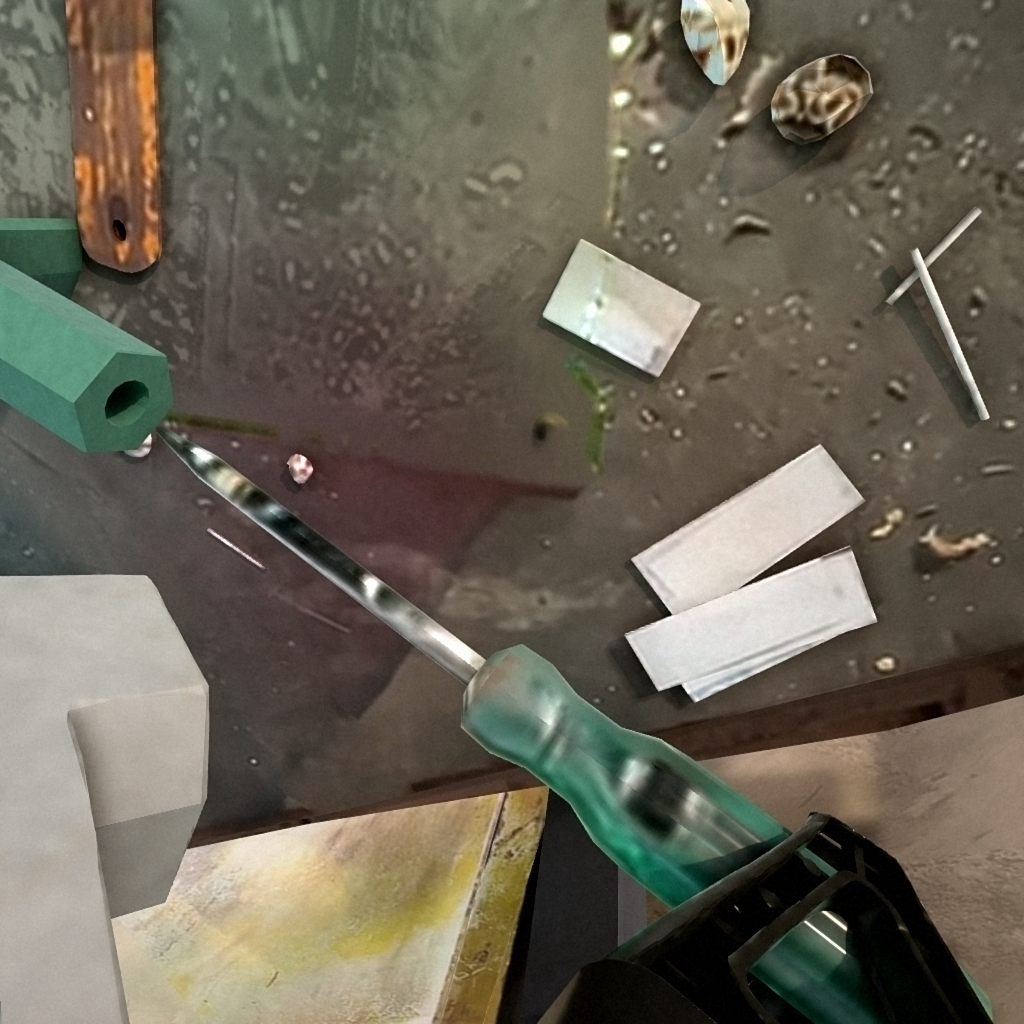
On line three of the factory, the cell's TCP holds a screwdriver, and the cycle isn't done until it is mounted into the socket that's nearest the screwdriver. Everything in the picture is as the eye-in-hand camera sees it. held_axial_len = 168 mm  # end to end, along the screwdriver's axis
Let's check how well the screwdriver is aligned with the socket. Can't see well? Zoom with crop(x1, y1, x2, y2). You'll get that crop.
crop(20, 300, 220, 500)
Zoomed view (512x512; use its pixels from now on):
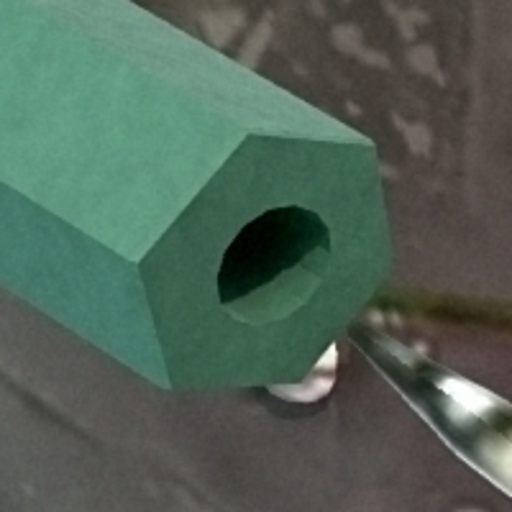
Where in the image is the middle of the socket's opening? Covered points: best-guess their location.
[275, 265]
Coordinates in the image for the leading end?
[356, 331]
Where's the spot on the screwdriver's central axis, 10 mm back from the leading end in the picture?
[445, 399]
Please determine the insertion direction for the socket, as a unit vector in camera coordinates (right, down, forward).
[-0.85, -0.47, 0.24]
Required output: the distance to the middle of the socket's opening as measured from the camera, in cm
15.6 cm
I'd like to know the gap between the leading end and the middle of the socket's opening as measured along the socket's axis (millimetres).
1.1 mm
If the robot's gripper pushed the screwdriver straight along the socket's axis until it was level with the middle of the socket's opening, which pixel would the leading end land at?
[345, 324]
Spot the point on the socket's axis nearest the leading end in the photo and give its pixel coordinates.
[286, 272]
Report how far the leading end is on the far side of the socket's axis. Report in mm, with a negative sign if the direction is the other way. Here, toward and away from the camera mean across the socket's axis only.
9.6
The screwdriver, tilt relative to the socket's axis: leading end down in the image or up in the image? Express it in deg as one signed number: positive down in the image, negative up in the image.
-5
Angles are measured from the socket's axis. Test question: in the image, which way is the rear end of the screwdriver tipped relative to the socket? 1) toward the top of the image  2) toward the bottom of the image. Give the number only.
2
